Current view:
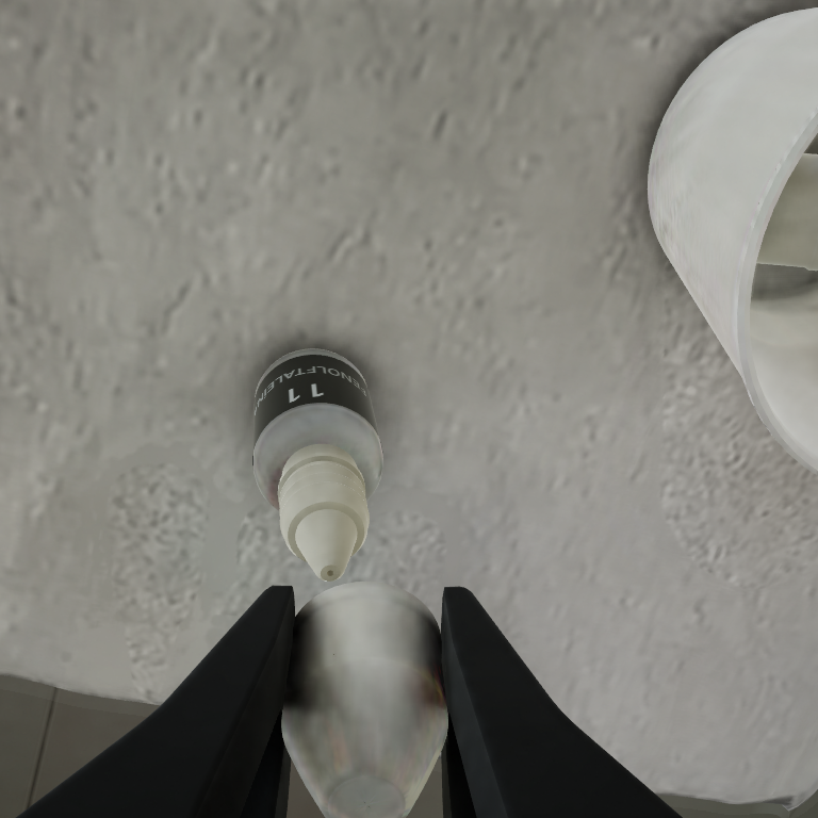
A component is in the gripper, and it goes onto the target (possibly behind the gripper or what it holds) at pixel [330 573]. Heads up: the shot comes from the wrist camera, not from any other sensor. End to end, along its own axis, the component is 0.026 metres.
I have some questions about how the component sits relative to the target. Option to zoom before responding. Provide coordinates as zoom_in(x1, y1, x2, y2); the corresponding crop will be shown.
zoom_in(140, 388, 570, 818)
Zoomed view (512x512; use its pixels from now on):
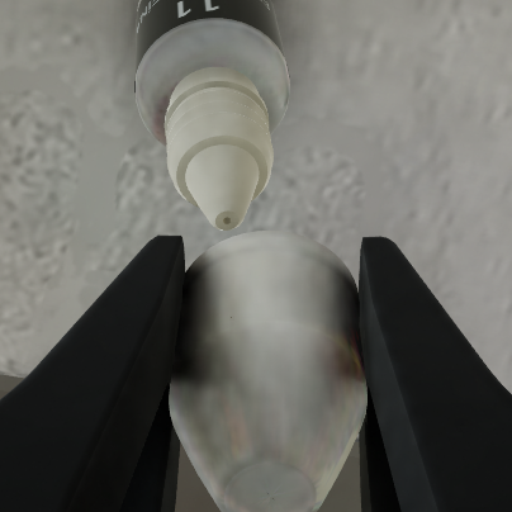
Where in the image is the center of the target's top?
(226, 220)
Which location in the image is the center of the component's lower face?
(267, 306)
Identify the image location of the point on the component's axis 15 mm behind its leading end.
(269, 407)
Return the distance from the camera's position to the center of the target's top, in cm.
13.1 cm
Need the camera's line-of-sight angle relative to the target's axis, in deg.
37
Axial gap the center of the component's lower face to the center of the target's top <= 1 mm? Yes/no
No
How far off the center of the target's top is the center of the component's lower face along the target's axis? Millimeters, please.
15.3 mm
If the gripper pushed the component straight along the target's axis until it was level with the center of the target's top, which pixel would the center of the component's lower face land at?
(259, 218)
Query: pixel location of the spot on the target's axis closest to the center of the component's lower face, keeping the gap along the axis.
(231, 309)
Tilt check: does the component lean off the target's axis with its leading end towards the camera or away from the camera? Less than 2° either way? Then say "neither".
Away
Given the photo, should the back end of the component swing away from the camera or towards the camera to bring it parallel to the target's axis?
Away
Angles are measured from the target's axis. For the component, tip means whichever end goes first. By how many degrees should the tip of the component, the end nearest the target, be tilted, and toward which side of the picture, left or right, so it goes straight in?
3° to the left
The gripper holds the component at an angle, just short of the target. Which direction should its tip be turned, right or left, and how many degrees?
Left, 3 degrees
